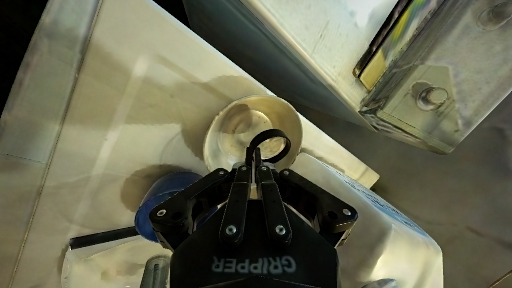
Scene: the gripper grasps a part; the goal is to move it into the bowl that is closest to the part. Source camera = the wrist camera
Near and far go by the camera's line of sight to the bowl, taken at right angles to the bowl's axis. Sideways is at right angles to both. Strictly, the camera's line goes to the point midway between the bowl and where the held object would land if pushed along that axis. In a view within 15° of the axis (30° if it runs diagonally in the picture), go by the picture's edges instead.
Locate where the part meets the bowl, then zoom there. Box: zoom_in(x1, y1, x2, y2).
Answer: zoom_in(160, 30, 360, 230)
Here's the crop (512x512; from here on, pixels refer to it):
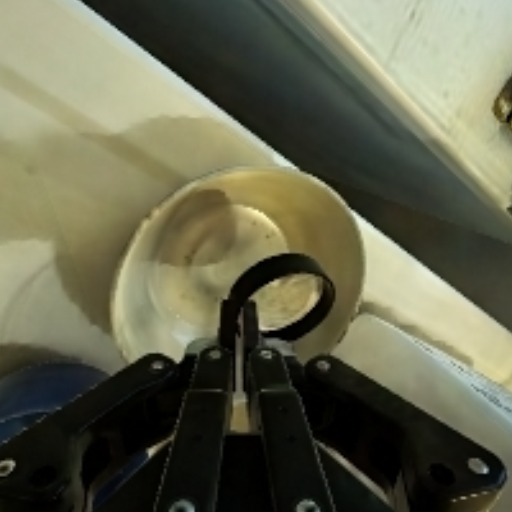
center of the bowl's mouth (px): (251, 303)
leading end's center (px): (276, 293)
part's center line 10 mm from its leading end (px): (283, 307)
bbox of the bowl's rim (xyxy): [116, 170, 362, 404]
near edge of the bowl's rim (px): (167, 204)
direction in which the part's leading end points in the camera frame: [-0.30, -0.68, 0.67]
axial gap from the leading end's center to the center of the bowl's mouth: 16.5 mm
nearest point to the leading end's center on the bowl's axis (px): (262, 318)
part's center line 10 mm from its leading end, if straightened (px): (284, 302)
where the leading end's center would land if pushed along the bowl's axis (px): (263, 279)
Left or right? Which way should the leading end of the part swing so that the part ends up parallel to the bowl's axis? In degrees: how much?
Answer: 10° left
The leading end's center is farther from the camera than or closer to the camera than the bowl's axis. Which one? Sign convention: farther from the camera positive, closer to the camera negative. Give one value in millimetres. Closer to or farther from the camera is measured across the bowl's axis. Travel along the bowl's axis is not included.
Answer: -6.8
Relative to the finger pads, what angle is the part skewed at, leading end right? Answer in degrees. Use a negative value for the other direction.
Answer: -17
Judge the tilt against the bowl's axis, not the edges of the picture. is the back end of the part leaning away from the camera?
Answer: yes
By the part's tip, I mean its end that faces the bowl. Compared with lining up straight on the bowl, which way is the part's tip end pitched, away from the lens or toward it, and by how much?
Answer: Toward the lens, 14°
